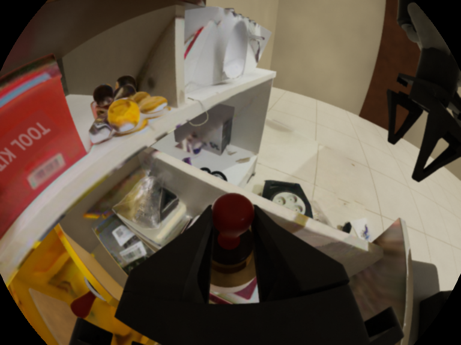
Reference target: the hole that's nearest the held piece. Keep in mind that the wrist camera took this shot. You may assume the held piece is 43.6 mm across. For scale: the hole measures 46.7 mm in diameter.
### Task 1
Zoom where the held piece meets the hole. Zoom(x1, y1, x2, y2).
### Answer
zoom(170, 180, 290, 300)
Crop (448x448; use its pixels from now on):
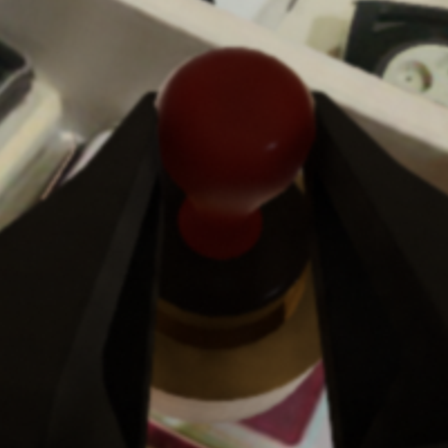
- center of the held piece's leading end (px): (216, 245)
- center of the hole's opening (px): (214, 262)
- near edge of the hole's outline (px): (202, 349)
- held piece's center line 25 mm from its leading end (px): (222, 206)
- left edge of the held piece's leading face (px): (128, 231)
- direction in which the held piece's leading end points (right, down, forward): [-0.06, 0.70, 0.72]
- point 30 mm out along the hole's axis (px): (222, 210)
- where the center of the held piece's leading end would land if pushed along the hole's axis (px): (215, 253)
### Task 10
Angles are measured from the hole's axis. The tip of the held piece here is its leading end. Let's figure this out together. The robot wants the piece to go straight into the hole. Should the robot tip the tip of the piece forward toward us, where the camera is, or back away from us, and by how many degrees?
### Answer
Forward toward us, 3.8 degrees.
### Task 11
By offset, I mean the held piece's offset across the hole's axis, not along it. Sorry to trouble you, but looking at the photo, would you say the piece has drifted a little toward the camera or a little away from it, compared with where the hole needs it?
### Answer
away
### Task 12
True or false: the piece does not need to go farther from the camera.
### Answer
True
